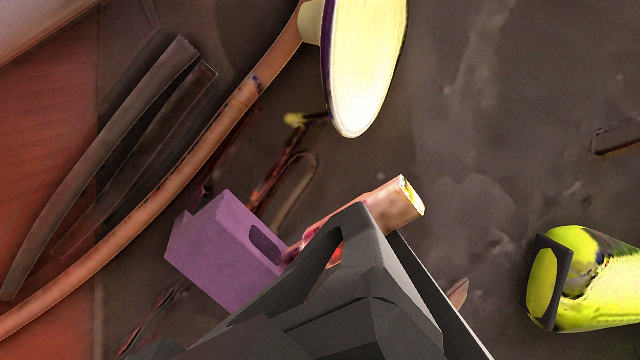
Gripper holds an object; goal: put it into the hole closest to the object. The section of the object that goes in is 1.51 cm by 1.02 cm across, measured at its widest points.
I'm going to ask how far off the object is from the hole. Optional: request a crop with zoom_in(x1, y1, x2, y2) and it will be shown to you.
zoom_in(190, 130, 400, 340)
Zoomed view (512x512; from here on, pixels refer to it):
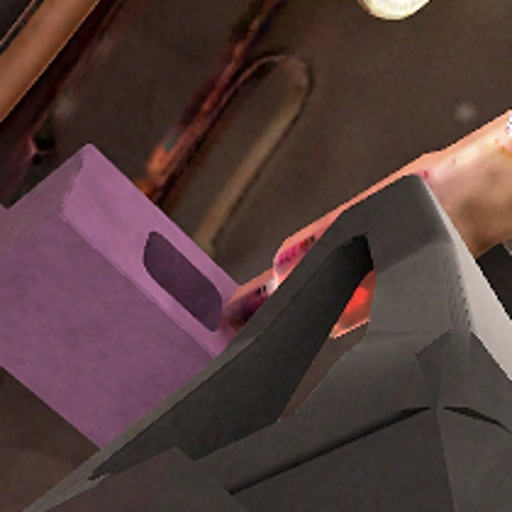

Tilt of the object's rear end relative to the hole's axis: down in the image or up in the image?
down

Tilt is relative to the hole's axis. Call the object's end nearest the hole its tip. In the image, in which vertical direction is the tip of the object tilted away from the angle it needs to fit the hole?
Up

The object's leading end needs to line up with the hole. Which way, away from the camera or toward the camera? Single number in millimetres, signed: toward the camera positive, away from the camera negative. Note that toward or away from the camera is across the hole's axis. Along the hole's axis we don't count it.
6

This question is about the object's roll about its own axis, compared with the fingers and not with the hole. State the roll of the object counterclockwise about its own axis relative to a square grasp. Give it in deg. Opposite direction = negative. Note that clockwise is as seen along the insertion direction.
-11.2

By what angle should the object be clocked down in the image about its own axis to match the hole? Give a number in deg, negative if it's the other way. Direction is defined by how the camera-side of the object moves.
12.0

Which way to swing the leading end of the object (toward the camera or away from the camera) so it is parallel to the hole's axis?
toward

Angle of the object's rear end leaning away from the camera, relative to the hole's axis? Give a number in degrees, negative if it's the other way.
-11.3

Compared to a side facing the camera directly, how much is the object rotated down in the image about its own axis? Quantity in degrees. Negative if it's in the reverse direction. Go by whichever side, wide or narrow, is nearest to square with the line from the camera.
17.2
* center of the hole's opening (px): (183, 280)
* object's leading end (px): (251, 322)
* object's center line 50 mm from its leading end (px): (490, 182)
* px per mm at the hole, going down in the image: 6.0
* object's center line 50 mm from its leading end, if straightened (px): (487, 150)
